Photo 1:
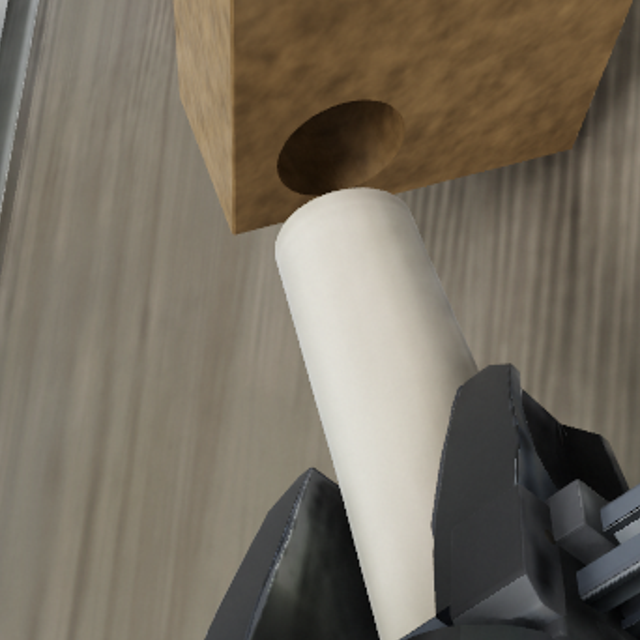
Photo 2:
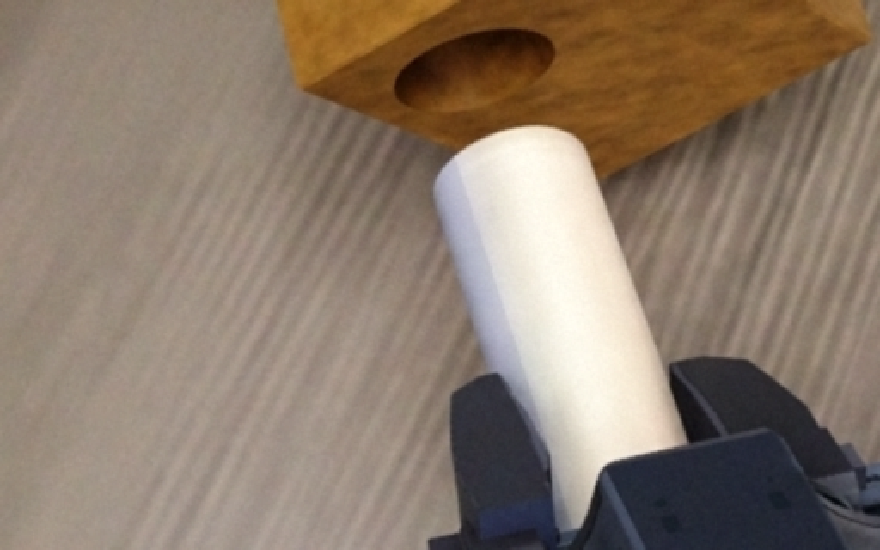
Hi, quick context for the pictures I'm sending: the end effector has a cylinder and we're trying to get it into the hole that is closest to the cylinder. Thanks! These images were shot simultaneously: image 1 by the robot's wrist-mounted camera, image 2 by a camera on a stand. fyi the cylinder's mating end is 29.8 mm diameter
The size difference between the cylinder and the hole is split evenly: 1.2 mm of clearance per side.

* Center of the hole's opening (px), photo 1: [342, 150]
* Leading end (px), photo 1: [344, 236]
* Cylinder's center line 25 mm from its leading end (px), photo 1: [377, 332]
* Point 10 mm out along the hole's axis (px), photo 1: [358, 181]
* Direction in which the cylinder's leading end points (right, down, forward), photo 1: [-0.24, -0.68, 0.69]
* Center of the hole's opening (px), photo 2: [474, 71]
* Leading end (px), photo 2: [509, 173]
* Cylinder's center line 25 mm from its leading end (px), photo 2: [545, 284]
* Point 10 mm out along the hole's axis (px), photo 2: [487, 116]
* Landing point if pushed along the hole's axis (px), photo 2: [472, 39]
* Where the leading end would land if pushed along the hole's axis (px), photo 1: [298, 139]
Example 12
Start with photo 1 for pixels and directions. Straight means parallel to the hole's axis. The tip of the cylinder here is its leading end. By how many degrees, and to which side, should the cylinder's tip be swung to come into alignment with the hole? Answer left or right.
4.4 degrees, left
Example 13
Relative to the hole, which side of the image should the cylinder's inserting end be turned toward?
Left
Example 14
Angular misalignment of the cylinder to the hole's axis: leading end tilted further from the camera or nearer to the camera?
Further
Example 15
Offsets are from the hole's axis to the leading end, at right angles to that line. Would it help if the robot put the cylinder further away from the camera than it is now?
Yes
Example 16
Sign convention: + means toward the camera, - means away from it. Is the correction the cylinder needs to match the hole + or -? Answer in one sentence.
The correction is -.
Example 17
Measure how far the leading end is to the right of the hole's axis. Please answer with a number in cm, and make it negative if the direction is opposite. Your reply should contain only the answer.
-0.80
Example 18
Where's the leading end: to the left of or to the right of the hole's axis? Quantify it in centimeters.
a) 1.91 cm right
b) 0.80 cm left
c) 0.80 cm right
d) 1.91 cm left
b
